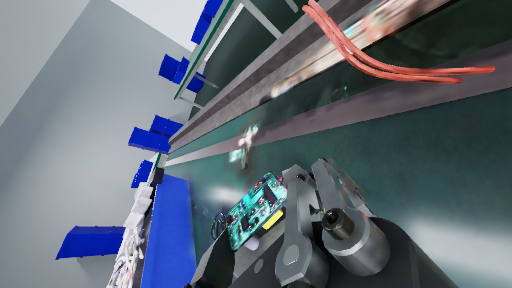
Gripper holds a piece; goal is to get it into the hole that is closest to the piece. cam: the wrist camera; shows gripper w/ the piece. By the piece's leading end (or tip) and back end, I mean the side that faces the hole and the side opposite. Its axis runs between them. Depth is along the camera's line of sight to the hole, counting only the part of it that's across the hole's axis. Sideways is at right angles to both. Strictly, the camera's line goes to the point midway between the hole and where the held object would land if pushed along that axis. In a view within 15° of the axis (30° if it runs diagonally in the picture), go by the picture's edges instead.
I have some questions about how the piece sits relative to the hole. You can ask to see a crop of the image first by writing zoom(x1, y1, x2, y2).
zoom(190, 148, 330, 288)
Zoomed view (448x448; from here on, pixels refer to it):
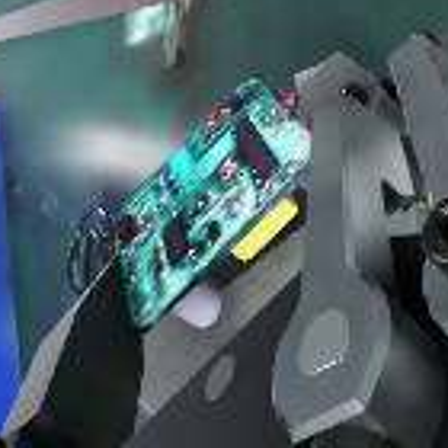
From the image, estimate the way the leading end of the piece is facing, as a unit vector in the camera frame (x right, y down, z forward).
[0.66, 0.64, 0.39]
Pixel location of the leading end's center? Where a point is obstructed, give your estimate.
(256, 222)
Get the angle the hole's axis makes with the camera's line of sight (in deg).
48
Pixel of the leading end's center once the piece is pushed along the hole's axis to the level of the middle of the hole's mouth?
(269, 237)
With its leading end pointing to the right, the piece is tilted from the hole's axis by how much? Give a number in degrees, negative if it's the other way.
+8
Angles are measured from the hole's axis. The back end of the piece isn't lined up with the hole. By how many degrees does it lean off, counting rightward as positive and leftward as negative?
-8°
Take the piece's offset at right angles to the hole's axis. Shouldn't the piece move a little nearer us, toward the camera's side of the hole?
No
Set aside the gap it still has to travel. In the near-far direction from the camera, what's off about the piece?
It's too near the camera.
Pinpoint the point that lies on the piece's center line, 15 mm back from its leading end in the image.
(221, 197)
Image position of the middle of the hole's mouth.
(246, 220)
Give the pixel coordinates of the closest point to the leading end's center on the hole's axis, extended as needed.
(233, 206)
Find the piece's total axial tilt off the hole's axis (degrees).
8
